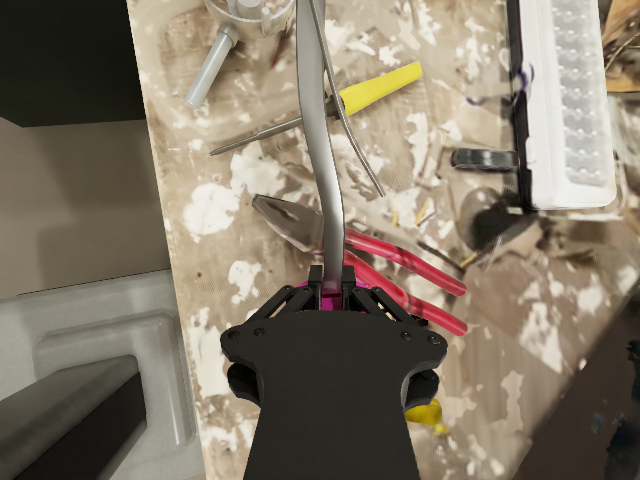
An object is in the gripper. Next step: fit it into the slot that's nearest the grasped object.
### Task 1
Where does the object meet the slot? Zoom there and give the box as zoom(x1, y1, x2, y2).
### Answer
zoom(270, 210, 390, 330)
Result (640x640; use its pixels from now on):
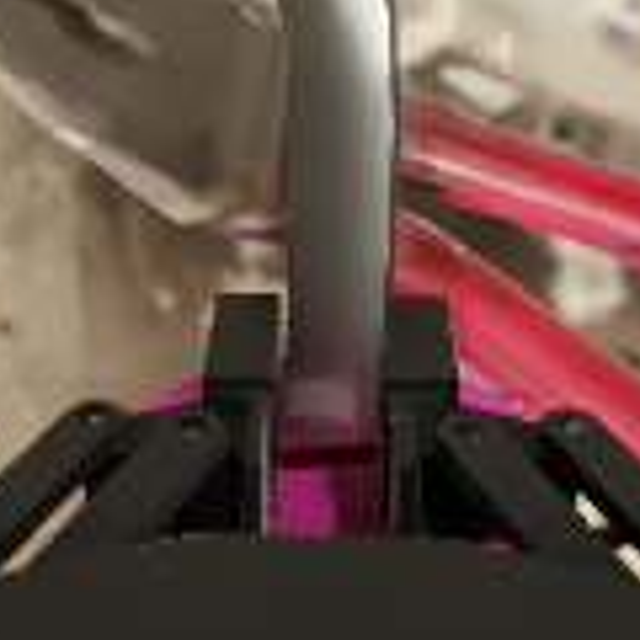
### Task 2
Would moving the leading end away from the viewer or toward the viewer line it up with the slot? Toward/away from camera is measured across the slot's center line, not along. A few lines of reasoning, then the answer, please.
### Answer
Leading end at (333, 433), slot at (332, 456)
Gap along the axis ≈ 5.5 mm
Pushed straight in, it lands at (333, 473)
Its miss has a component of 16.9 px toward the viewer
Scale that way ≈ 4.35 px/mm
Offset = 16.9 / 4.35 = 3.9 mm
So: away
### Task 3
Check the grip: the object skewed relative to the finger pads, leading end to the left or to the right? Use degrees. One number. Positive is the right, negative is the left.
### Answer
+4
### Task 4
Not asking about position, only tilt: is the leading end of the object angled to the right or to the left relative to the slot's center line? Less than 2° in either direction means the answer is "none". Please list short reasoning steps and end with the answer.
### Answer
Leading end at (333, 433)
50 mm back along its center line: (308, 47)
If it were straight, that would be at (336, 28)
The difference has a component of 27.1 px to the left
At about 9.4 px/mm, that's 27.1 / 9.4 = 2.9 mm
Its back end leans asin(2.9 / 50) = 3° that way, so its leading end points to the right
So: right
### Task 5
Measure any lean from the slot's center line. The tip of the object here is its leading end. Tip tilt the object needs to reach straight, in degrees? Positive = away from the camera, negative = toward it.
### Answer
-7°
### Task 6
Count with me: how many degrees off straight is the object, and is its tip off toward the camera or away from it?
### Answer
7 degrees, away from the camera.
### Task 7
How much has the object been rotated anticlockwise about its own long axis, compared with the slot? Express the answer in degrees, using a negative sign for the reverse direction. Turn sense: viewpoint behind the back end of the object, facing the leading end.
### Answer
-14
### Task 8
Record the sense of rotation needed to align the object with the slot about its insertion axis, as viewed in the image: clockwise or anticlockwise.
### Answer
anticlockwise
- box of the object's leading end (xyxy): [283, 425, 383, 441]
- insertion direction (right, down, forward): [0.01, 0.94, 0.33]
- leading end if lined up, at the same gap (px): (332, 417)
